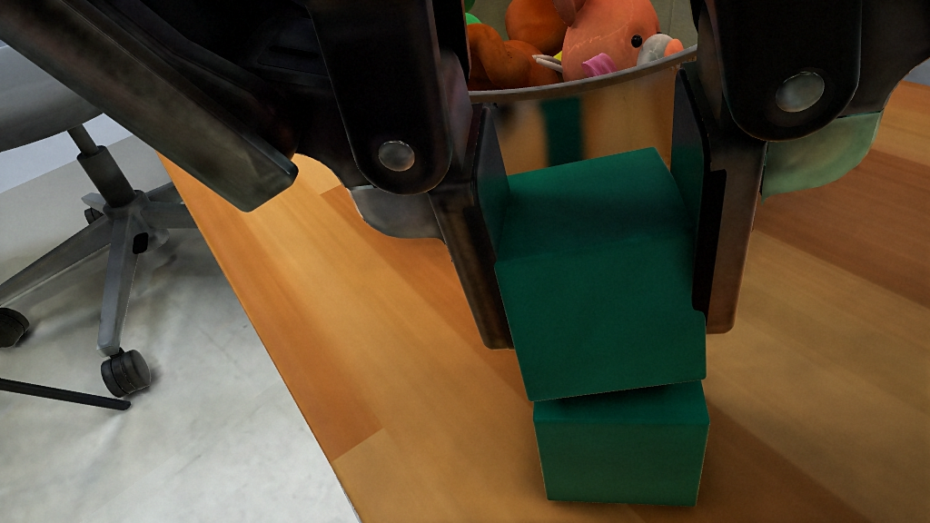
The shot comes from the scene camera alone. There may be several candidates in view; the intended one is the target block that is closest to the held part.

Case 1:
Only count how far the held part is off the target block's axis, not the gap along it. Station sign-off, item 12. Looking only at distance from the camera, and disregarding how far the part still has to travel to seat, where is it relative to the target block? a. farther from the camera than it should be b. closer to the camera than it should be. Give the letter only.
a
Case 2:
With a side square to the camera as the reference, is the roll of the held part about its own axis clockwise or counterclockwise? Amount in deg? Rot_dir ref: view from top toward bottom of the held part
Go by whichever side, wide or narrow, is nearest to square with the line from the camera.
3° counterclockwise
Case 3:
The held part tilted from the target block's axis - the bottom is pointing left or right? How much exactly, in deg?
5° right
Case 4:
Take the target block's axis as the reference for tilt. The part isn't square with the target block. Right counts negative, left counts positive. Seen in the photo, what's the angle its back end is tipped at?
5°
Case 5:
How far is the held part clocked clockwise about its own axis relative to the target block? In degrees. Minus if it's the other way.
-7
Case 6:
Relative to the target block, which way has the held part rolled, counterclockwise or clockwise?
counterclockwise
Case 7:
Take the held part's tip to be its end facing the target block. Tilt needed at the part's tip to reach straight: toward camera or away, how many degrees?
Away, 6°
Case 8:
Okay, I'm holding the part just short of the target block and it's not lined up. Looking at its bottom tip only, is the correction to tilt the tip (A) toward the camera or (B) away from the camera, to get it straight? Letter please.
B
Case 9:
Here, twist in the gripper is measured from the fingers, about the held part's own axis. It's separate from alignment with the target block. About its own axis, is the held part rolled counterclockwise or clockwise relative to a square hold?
counterclockwise
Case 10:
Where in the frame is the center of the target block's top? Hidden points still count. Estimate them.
(613, 354)
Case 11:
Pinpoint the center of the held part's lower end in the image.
(602, 334)
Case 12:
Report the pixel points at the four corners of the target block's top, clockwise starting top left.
(539, 301), (684, 298), (710, 424), (531, 420)
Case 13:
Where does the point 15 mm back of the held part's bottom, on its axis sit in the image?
(592, 269)
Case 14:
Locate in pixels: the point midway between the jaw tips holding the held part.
(600, 307)
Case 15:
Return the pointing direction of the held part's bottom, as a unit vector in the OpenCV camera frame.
[0.24, 0.82, 0.52]
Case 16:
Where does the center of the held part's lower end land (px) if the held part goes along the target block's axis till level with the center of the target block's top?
(602, 348)
